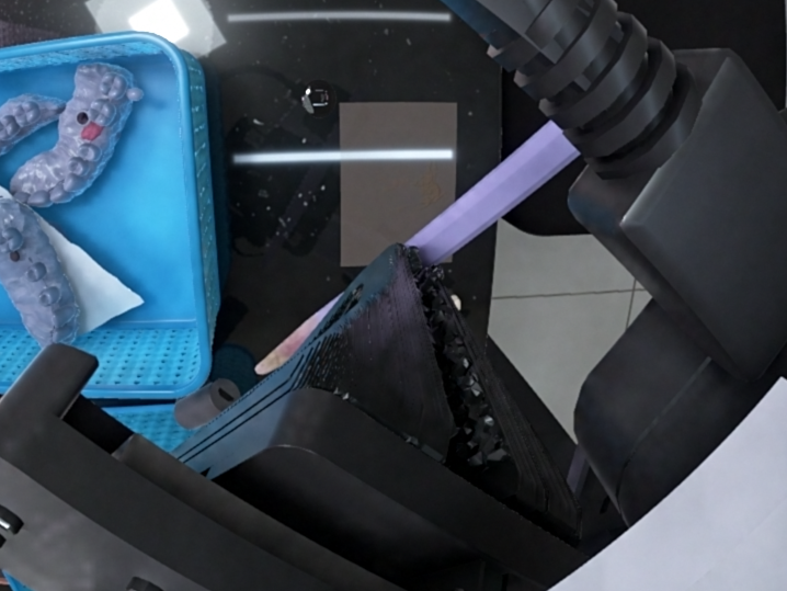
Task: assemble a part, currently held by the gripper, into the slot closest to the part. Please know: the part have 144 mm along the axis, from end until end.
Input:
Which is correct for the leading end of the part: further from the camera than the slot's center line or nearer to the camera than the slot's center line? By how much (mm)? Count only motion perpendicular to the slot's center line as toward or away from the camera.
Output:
Further, 0.8 mm
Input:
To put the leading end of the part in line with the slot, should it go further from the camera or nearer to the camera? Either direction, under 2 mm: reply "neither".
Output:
neither
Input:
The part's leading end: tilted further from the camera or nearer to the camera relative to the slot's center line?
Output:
Further
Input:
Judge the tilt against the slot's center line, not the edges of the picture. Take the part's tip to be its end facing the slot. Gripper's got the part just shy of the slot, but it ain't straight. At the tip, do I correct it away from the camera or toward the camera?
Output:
Toward
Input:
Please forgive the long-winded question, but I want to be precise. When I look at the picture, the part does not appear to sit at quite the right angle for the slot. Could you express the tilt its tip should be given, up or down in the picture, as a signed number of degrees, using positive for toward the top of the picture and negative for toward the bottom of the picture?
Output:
+3°
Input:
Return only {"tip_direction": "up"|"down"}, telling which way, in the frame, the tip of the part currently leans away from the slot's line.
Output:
{"tip_direction": "down"}
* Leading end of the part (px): [257, 372]
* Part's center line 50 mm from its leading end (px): [335, 317]
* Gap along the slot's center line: 22.8 mm
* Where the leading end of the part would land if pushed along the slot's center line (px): [224, 390]
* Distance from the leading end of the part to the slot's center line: 2.3 mm
